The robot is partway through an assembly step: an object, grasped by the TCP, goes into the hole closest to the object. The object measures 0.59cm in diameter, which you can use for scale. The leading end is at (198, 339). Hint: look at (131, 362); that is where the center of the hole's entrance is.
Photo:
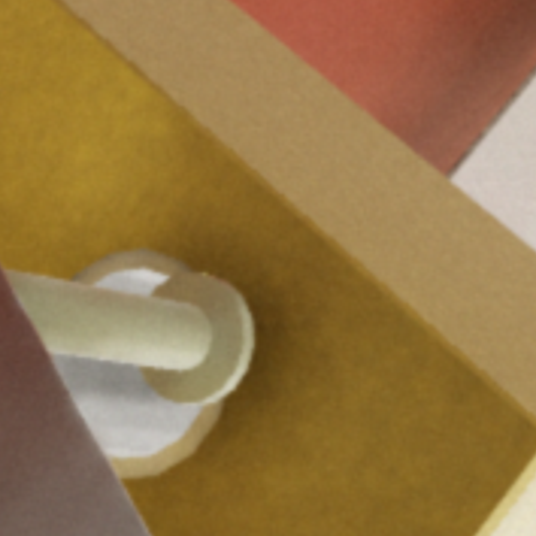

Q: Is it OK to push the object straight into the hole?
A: No. Tilt the object's tail end 3.4° toward the camera, pivoting on its leading end. Move the object 2 mm down in the image and 7 mm away from the camera. Then slide it straight in.
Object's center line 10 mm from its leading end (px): (77, 319)
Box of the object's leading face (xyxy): [144, 273, 253, 405]
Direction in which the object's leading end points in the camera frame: [0.52, 0.28, 0.81]
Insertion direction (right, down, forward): [0.47, 0.28, 0.83]
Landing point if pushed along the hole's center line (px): (256, 349)
